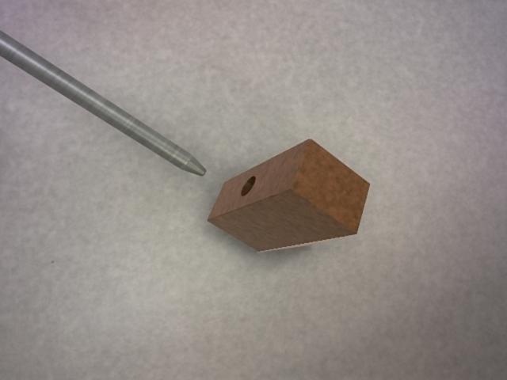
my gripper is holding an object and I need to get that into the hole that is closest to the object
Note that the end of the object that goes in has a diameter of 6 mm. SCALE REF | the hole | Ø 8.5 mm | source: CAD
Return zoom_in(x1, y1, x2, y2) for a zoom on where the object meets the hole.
zoom_in(130, 90, 300, 260)
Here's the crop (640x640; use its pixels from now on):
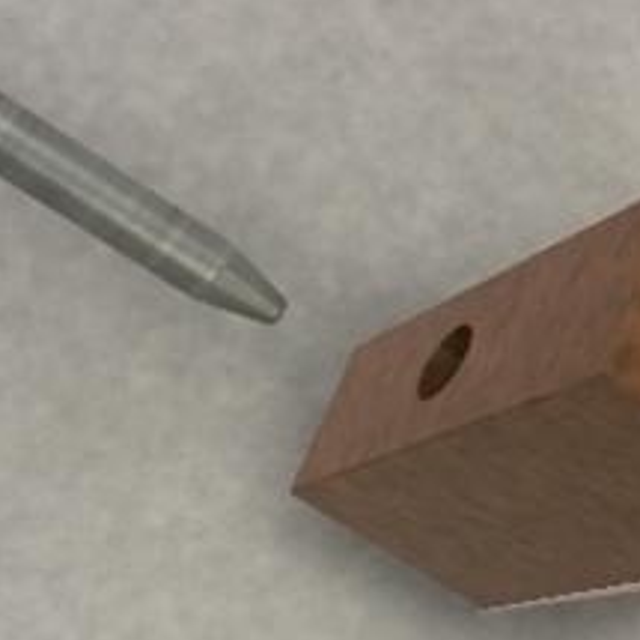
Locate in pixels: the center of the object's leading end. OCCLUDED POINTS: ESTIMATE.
(280, 313)
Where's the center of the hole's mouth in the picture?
(444, 362)
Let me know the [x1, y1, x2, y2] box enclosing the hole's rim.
[417, 324, 472, 400]
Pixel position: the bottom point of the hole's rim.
(420, 399)
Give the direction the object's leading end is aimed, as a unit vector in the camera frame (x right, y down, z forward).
[0.78, 0.51, 0.36]
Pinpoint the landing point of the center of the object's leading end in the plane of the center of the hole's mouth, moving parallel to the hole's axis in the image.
(431, 411)
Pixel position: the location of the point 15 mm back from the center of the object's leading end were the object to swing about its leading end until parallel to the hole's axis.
(135, 220)
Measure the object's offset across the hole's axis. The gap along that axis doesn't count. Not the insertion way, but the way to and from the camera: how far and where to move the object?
4 mm farther from the camera
